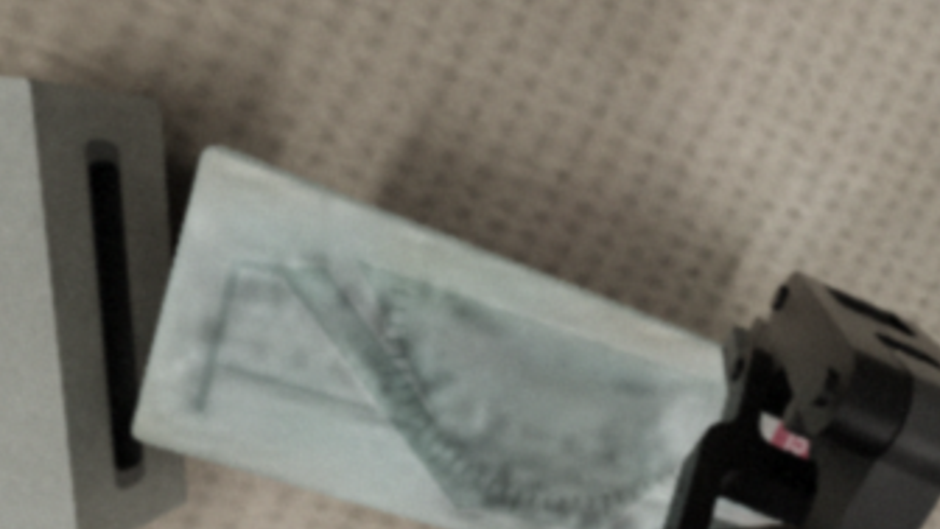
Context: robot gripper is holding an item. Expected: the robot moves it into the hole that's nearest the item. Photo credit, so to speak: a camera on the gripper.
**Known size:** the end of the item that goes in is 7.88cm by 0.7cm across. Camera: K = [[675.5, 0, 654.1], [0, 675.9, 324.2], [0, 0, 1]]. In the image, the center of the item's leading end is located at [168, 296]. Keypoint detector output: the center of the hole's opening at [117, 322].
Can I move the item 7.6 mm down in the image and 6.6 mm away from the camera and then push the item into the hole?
No. Tilt the item's tail end 14° up in the image and 23° towards the camera, pivoting on its leading end. Twist it 4° clockwise, as seen from its tail end. Then make that move, and slide it straight in.

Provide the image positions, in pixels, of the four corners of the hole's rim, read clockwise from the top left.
[87, 159], [118, 161], [142, 463], [116, 474]

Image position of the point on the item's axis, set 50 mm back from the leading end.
[376, 369]

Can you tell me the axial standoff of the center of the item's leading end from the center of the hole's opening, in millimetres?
19.7 mm

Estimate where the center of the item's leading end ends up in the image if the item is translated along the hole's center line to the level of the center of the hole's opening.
[97, 288]

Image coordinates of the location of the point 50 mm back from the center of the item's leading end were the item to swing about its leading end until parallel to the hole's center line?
[359, 319]
